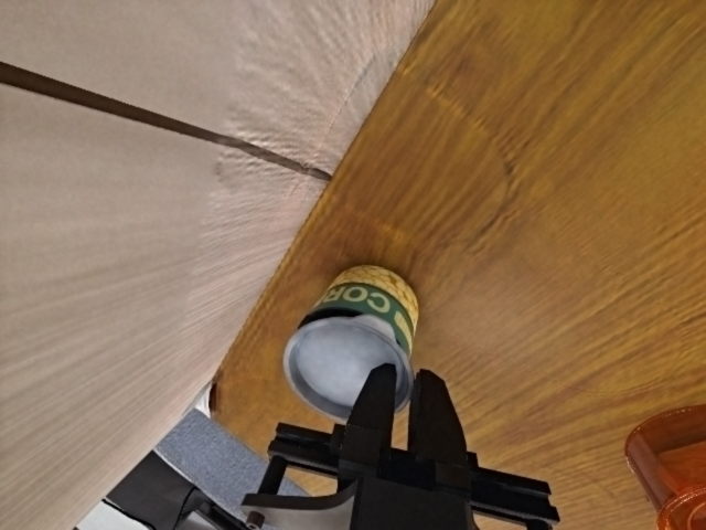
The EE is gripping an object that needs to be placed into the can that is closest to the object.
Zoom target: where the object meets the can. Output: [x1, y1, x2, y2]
[200, 230, 430, 460]
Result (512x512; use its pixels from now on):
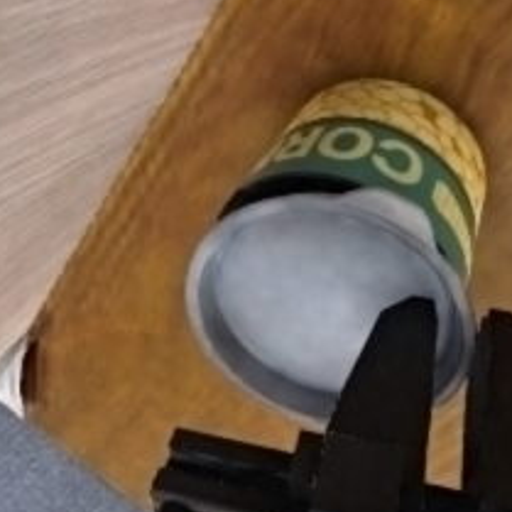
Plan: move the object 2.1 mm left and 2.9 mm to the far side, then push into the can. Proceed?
No. Swing the object's tail end 5.3 degrees left and 3.1 degrees to the far side, pivoting on its leading end. Then make that move, and guide it straight in.
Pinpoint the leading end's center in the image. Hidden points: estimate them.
(332, 298)
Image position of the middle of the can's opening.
(329, 284)
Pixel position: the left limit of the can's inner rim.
(218, 228)
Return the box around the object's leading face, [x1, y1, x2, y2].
[214, 191, 460, 390]
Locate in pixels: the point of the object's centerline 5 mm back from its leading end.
(327, 313)
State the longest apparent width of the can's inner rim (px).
255
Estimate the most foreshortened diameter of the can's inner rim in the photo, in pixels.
183
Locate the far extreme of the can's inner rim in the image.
(294, 360)
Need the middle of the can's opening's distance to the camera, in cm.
16.6 cm
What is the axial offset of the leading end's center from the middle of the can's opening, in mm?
6.3
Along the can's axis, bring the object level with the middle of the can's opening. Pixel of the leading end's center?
(340, 280)
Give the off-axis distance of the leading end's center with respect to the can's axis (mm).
3.6
